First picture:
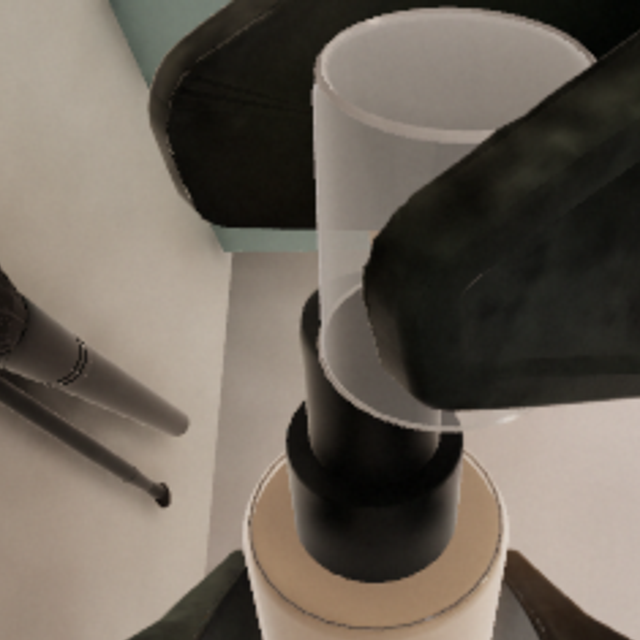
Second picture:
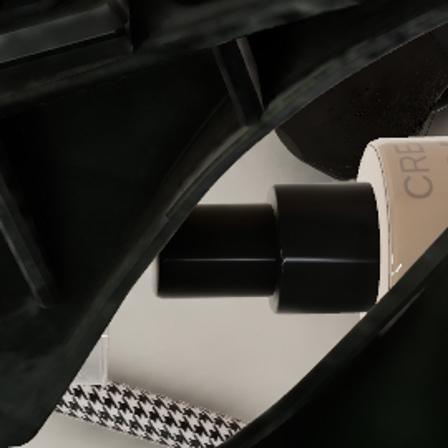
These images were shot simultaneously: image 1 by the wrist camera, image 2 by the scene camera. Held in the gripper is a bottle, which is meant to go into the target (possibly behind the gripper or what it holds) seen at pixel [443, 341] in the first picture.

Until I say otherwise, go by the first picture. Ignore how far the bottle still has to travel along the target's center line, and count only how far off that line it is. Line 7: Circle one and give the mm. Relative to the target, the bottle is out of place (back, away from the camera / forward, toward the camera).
Back, away from the camera, 14.2 mm
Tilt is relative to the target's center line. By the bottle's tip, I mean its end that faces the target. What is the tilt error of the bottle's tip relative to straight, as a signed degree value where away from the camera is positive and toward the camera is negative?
-2.1°
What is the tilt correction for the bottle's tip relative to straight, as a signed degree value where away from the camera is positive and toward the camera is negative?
+2.1°
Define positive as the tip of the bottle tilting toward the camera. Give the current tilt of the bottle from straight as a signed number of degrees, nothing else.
2.1
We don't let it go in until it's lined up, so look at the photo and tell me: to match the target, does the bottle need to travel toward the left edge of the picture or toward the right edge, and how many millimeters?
Toward the right edge, 7.1 mm
